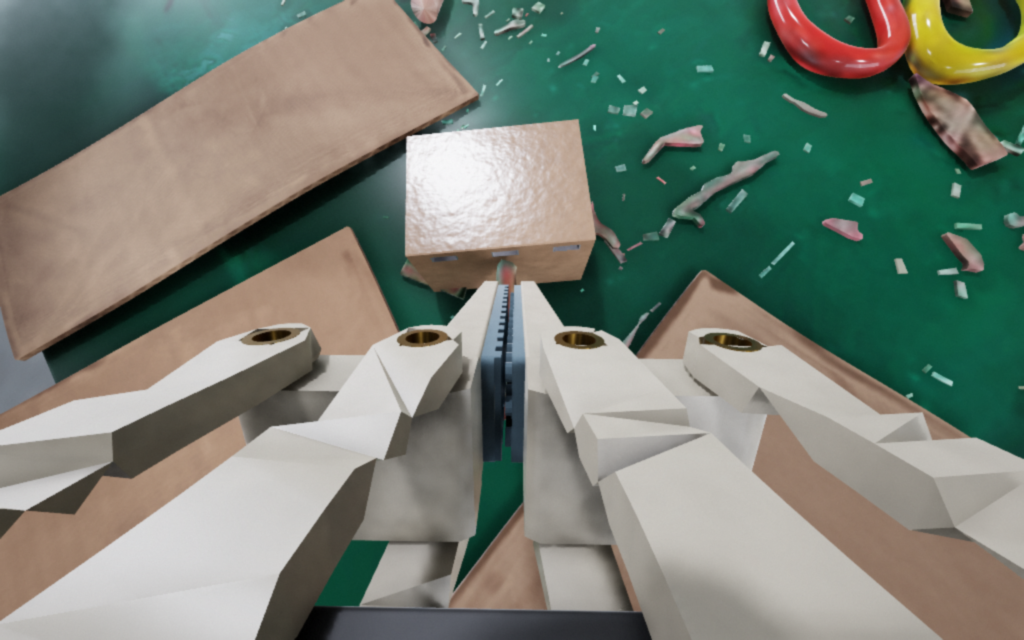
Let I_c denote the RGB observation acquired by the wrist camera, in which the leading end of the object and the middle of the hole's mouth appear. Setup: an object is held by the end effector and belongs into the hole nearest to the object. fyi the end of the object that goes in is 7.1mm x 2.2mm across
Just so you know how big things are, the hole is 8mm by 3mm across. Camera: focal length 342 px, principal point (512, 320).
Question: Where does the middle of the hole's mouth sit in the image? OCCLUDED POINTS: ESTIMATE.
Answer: (505, 253)
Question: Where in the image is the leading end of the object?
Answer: (505, 260)
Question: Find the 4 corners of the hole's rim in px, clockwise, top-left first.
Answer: (492, 252), (517, 250), (517, 254), (493, 256)
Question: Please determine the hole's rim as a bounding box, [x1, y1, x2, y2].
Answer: [492, 250, 517, 256]
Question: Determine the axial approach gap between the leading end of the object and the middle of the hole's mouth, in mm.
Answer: 1.5 mm
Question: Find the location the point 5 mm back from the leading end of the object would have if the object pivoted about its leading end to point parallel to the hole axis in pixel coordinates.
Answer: (506, 274)
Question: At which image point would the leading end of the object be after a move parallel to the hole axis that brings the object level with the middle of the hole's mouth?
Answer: (505, 256)
